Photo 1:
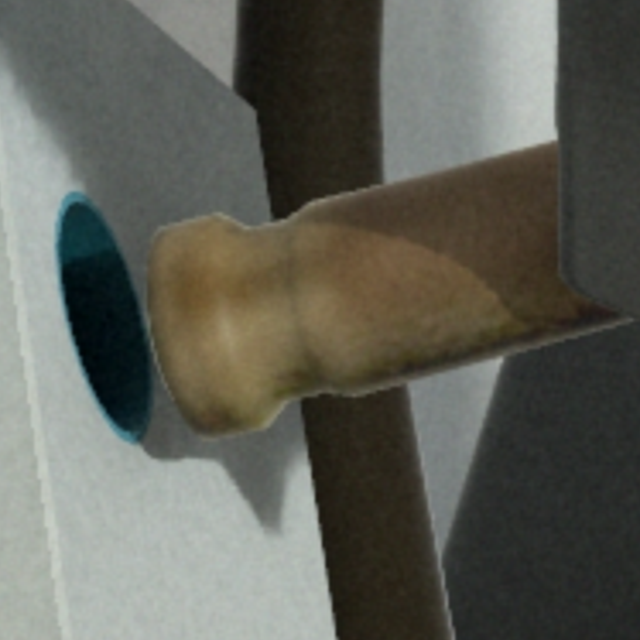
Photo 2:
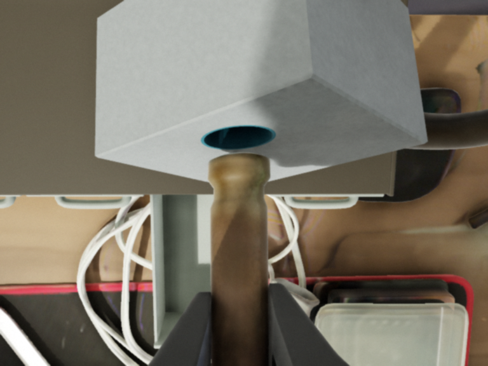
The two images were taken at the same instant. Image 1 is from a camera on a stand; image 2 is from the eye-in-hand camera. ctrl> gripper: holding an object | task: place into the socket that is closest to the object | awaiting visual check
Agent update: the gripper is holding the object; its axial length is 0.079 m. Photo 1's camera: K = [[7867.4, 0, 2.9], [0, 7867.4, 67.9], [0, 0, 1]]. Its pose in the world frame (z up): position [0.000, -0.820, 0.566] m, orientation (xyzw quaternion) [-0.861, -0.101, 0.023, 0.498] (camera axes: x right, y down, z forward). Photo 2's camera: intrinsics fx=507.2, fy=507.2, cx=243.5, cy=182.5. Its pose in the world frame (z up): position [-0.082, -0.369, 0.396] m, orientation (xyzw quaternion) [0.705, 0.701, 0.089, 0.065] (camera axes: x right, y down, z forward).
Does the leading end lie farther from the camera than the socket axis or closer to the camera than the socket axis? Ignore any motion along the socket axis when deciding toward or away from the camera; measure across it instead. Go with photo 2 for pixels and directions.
Farther
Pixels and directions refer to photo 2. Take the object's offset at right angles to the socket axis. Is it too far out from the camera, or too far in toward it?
Too far out from the camera, 2.9 mm.
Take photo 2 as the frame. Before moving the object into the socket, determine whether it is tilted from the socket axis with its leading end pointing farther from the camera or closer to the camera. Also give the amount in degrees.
1° closer
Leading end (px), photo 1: (171, 337)
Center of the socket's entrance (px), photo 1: (104, 317)
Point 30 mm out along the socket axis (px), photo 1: (511, 203)
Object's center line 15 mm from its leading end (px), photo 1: (374, 284)
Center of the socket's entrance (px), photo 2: (238, 138)
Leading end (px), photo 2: (238, 157)
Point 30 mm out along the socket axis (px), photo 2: (245, 269)
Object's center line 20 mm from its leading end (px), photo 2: (242, 242)
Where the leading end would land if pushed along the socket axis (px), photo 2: (237, 142)
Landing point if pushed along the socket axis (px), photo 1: (120, 351)
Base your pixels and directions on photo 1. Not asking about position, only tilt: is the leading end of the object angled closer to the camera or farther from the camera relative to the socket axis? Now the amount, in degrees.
0°
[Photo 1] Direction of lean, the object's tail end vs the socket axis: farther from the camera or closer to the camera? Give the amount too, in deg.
0°
